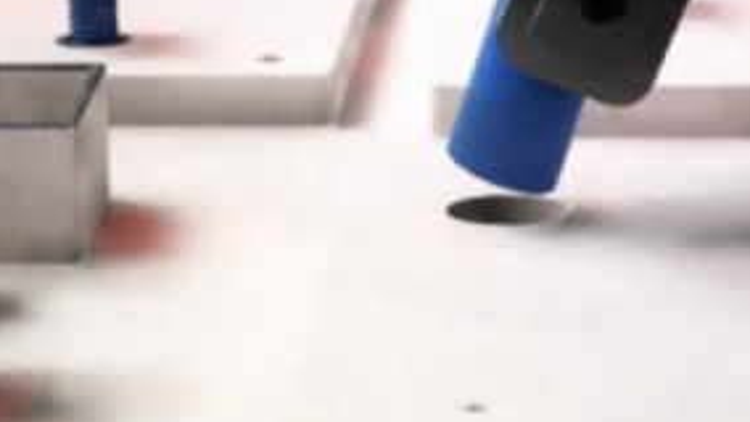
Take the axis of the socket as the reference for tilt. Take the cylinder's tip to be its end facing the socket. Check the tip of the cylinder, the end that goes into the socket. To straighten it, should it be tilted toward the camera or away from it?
Toward the camera
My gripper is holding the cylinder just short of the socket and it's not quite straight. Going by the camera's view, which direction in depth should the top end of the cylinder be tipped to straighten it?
Away from the camera
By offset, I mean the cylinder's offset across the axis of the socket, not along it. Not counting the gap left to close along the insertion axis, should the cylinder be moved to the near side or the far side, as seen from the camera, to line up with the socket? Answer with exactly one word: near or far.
far
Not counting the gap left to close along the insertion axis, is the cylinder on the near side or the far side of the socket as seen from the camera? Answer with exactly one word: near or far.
near
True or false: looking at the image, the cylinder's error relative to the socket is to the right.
False
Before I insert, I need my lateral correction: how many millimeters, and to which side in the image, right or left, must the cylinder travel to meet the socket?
1 mm, right
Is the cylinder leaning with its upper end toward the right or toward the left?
Its upper end is leaning toward the right.
